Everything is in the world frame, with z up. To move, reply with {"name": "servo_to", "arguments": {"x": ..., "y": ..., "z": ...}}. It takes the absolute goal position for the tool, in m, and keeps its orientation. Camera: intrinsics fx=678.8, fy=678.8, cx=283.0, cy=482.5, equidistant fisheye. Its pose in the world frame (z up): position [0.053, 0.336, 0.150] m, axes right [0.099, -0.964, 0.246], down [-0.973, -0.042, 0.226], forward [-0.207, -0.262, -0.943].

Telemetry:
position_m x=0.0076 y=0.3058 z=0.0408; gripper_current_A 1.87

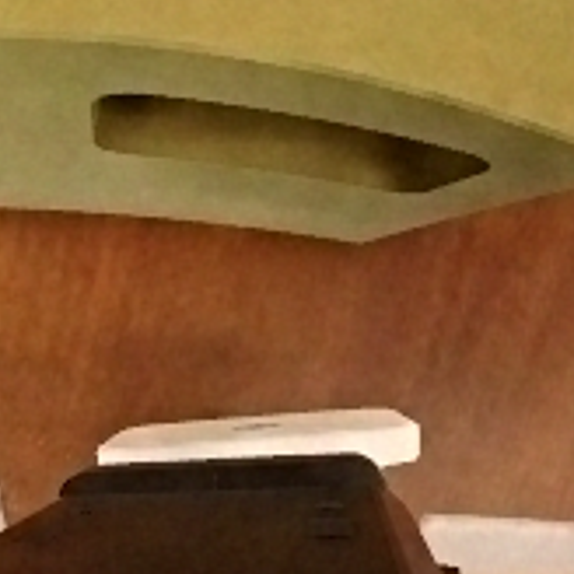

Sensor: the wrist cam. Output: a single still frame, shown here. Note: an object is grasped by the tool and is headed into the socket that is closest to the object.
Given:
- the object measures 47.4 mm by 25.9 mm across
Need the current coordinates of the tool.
x=0.0076 y=0.3058 z=0.0408
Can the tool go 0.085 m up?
{"name": "servo_to", "arguments": {"x": 0.0076, "y": 0.3058, "z": 0.1258}}
